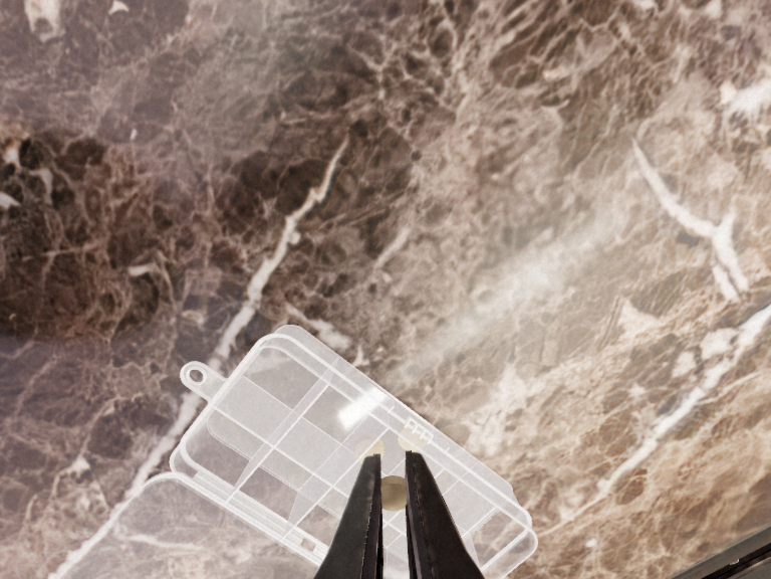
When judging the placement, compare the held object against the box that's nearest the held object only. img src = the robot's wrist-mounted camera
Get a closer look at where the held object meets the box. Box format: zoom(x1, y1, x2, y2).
zoom(300, 360, 490, 550)
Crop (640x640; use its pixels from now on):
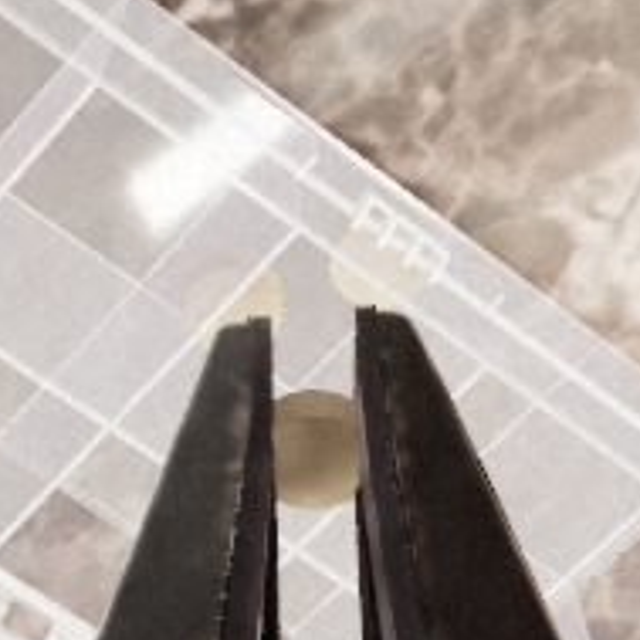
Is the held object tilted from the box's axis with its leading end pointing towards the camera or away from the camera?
Towards
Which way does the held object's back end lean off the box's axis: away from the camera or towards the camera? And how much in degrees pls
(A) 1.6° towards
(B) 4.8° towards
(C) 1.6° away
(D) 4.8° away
D
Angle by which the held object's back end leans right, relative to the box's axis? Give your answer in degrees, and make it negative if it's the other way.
0.0
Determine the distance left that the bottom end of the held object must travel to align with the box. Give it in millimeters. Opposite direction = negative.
+1.5
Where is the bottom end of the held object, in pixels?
(312, 420)
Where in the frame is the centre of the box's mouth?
(297, 395)
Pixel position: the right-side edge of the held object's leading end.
(372, 419)
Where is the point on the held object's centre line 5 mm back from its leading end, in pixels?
(314, 471)
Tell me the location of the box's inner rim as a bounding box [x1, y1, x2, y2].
[114, 232, 482, 546]
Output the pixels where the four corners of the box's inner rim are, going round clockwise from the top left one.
(300, 232), (482, 364), (294, 546), (114, 426)
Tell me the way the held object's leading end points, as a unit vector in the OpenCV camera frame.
[0.00, -0.29, 0.96]
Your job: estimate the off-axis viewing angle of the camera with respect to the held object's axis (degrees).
52.2°
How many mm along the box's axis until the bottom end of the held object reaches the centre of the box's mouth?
2.8 mm
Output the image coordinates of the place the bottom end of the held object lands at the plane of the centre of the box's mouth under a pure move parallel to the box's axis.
(312, 395)
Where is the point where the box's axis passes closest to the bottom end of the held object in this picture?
(297, 420)
